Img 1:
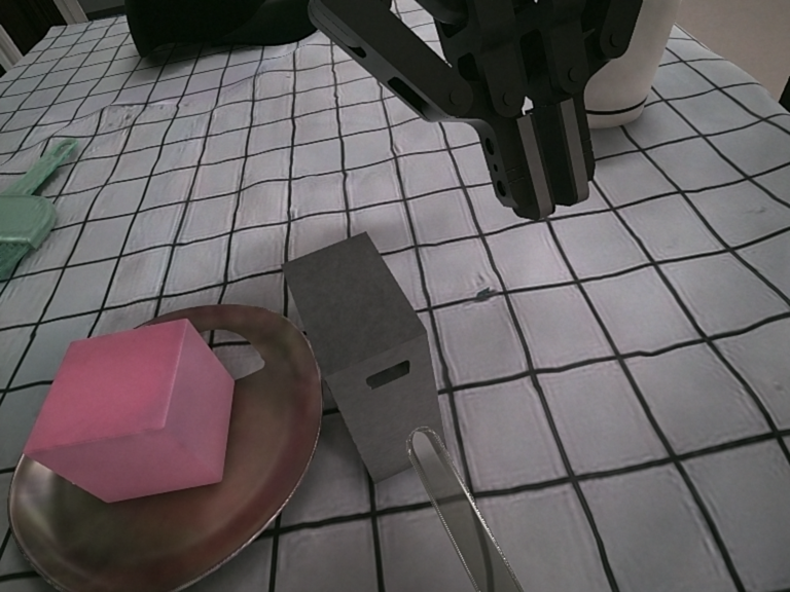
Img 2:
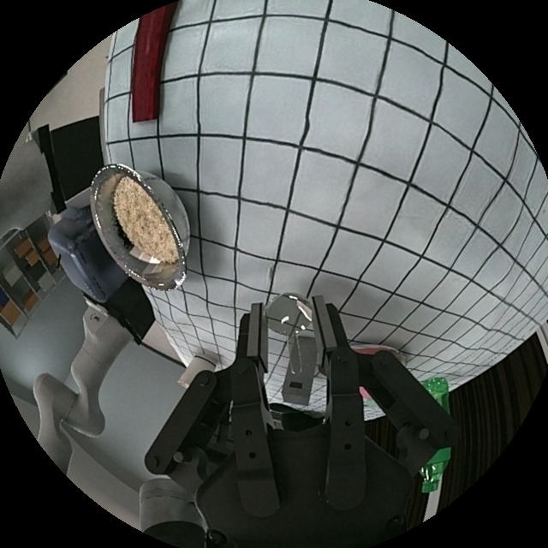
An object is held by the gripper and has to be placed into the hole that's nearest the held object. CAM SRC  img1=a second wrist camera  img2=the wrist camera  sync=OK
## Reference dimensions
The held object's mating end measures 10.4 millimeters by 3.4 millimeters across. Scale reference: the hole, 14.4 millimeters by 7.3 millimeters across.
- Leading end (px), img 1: (416, 431)
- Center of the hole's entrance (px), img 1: (389, 375)
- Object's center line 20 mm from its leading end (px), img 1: (447, 491)
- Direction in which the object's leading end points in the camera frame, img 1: [-0.40, -0.62, 0.67]
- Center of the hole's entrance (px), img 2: (296, 385)
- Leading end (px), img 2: (296, 372)
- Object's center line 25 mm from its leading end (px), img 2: (295, 363)
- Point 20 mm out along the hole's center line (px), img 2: (295, 379)
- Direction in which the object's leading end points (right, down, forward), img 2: [0.14, 0.74, 0.66]
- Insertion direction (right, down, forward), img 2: [0.11, 0.75, 0.65]
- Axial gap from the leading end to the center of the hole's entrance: 15 mm
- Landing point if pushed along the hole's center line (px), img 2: (297, 377)
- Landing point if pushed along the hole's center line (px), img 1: (396, 391)
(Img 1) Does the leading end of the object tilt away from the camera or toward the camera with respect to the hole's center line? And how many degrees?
1° away
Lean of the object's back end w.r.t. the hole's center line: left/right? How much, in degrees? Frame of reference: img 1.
1° right
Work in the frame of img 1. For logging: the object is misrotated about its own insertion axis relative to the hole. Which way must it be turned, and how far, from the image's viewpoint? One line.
clockwise 19 degrees
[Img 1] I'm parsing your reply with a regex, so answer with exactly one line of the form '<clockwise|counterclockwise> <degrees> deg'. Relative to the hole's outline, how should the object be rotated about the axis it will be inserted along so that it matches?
clockwise 19 deg
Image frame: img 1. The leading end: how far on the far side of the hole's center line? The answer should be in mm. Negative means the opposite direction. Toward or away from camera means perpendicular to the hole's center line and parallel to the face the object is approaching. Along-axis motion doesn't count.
10
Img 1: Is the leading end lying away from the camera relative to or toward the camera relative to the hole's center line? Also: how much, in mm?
10 mm away
